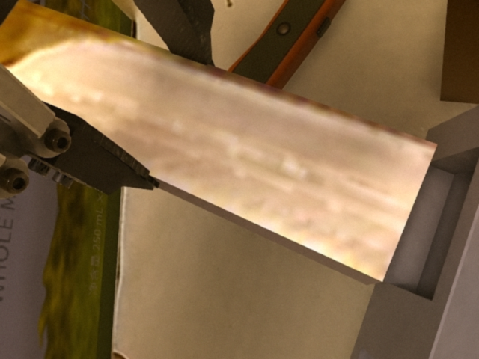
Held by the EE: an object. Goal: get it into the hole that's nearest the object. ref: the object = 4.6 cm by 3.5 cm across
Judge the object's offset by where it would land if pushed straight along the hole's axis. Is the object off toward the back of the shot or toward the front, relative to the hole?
Toward the front
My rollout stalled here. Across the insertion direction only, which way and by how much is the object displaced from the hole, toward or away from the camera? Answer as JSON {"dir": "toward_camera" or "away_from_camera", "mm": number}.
{"dir": "toward_camera", "mm": 1.2}
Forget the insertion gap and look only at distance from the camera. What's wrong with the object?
Too close to the camera.
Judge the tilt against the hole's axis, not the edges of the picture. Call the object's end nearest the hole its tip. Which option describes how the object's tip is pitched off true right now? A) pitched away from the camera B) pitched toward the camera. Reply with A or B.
B
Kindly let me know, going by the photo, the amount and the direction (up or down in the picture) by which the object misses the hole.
Down, 3.3 mm
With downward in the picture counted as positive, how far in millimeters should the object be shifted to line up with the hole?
-3.3 mm
